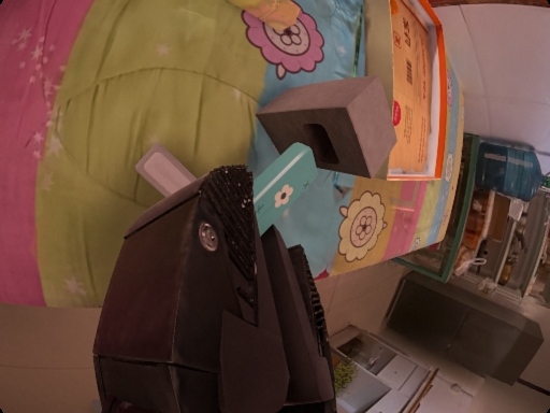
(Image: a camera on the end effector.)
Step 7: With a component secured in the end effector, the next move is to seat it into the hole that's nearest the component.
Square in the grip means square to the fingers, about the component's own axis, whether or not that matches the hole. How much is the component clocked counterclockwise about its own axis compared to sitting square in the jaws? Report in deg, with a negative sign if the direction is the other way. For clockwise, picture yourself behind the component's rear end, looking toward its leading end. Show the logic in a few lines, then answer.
Across its leading end, its midline runs from [301, 154] to [316, 161]
Square in the fingers, that would run from [301, 156] to [315, 159]
So it's rolled about 12° clockwise
Answer: -12
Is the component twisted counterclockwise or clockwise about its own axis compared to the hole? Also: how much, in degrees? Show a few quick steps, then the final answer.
Across its leading end, its midline runs from [301, 154] to [316, 161]
Matched to the hole, that would run from [302, 156] to [315, 159]
So it's rolled about 16° clockwise
Answer: clockwise, 16 deg
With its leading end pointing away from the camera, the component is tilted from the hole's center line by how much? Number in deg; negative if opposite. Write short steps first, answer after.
Leading end at [308, 157]
30 mm back along its center line: [269, 196]
If it were straight, that would be at [271, 197]
The difference has a component of 0.7 px away from the camera
At about 0.59 px/mm, that's 0.7 / 0.59 = 1.2 mm
Its rear end leans asin(1.2 / 30) = 2° that way, so its leading end points toward the camera
Answer: -2
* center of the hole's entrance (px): [321, 144]
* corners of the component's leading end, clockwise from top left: [296, 139], [312, 146], [319, 175], [305, 167]
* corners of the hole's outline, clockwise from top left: [300, 123], [322, 123], [340, 165], [319, 161]
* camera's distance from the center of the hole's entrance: 13.2 cm
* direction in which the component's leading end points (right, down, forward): [0.68, -0.70, 0.23]
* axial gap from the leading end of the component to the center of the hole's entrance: 11.8 mm
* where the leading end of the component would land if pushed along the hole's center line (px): [321, 144]
